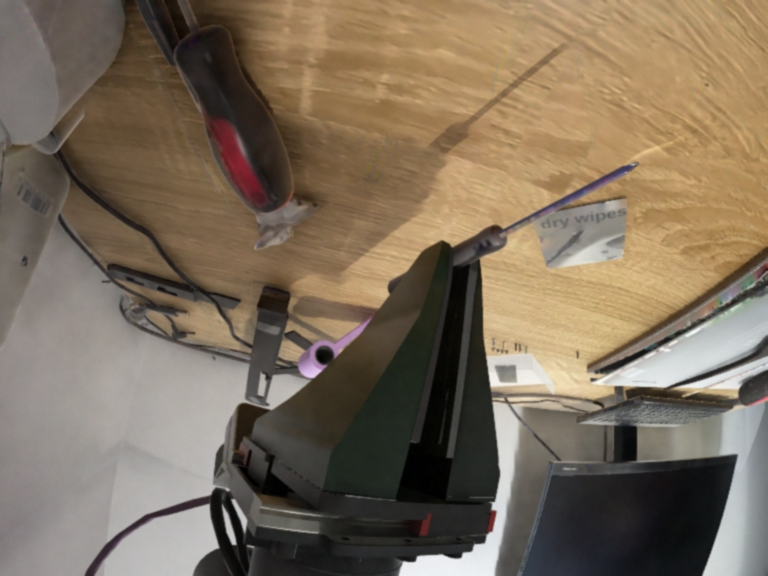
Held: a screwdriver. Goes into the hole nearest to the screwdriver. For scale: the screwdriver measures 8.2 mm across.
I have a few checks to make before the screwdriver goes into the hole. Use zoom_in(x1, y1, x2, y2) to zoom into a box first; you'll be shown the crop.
zoom_in(260, 220, 420, 380)
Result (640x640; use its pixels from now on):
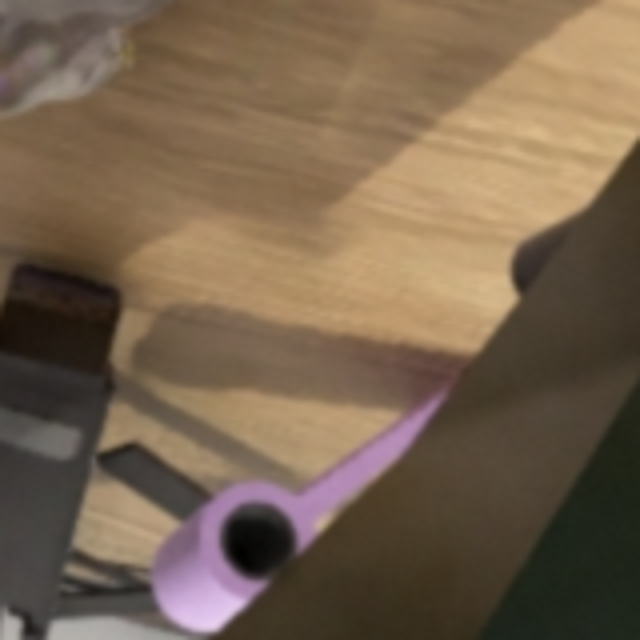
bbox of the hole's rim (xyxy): [226, 508, 291, 574]
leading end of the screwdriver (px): (539, 277)
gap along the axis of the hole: 127.3 mm
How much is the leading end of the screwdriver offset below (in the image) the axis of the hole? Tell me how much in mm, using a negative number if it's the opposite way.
-2.4
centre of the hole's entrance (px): (259, 541)
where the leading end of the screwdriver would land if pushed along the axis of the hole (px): (220, 524)
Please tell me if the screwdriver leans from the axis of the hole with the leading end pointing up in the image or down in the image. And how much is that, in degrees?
Unclear from this view: somewhere between 53° up and 7° down. A closer look or another angle would help.
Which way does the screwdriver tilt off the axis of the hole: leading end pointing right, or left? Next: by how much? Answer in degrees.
Hard to tell from this view: somewhere between 29° left and 32° right. A closer look or another angle would help.
